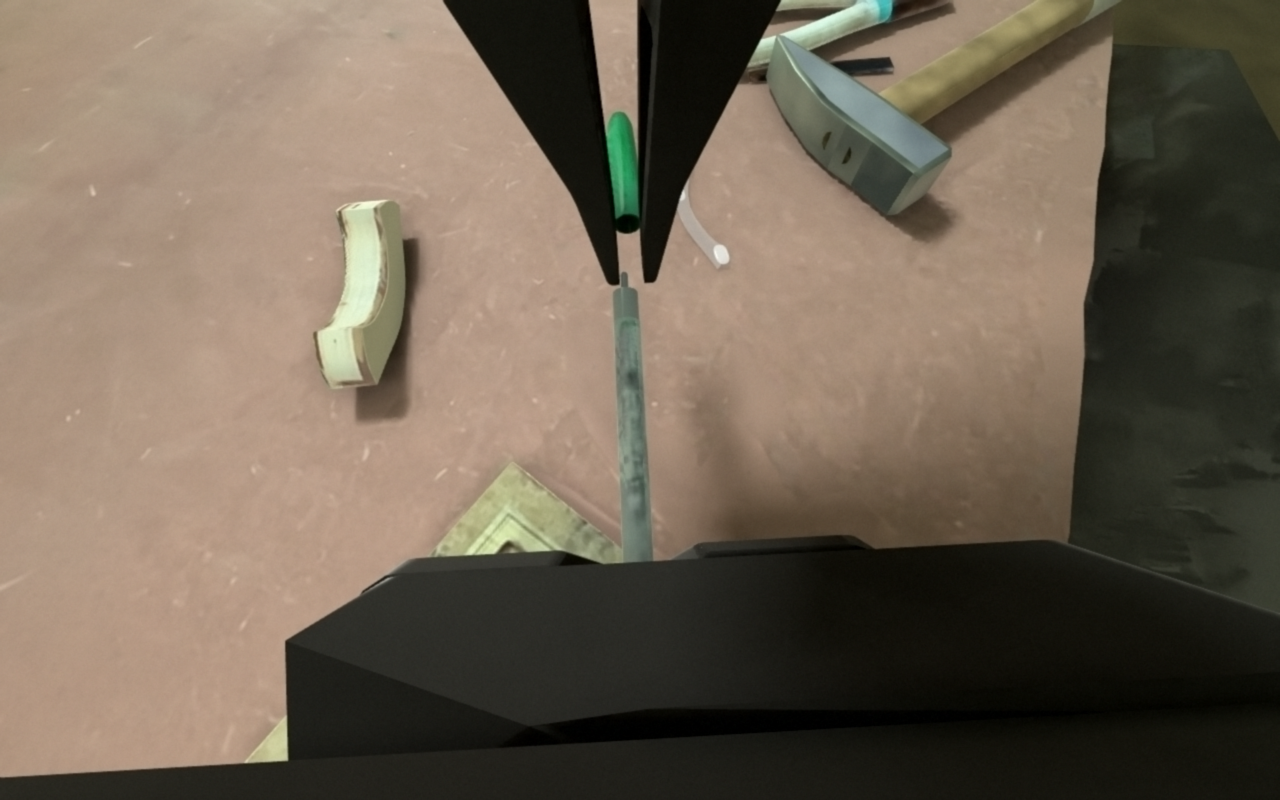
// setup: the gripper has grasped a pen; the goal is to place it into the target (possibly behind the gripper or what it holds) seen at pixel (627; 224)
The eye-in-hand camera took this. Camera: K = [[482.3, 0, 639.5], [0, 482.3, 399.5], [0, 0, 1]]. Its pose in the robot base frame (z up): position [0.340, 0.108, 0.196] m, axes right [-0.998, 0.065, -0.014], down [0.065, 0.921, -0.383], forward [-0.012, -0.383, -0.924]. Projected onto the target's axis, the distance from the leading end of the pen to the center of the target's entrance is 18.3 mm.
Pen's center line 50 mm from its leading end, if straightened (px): [636, 436]
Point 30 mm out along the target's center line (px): [634, 307]
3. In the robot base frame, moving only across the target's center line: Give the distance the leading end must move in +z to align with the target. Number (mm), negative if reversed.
-0.7
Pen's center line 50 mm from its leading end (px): [632, 440]
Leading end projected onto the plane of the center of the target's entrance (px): [620, 222]
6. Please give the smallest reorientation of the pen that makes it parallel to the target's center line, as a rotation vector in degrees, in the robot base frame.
[4, 0, 1]
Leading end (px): [624, 272]
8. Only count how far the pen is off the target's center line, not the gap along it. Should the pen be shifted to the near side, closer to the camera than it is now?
No
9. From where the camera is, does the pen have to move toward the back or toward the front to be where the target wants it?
back
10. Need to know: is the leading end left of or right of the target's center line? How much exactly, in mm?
Left, 2.1 mm
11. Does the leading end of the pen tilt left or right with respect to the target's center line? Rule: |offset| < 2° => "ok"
ok
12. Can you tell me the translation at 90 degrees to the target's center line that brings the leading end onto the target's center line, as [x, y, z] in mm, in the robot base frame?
[-2.1, 0.0, -0.7]
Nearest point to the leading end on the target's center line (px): [631, 273]
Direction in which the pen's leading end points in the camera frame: [-0.05, -0.95, 0.32]
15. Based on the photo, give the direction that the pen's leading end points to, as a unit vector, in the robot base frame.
[-0.01, -1.00, 0.07]
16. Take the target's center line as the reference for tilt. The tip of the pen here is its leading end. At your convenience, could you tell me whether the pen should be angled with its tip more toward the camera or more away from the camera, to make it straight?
Away
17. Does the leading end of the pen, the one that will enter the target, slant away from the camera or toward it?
toward
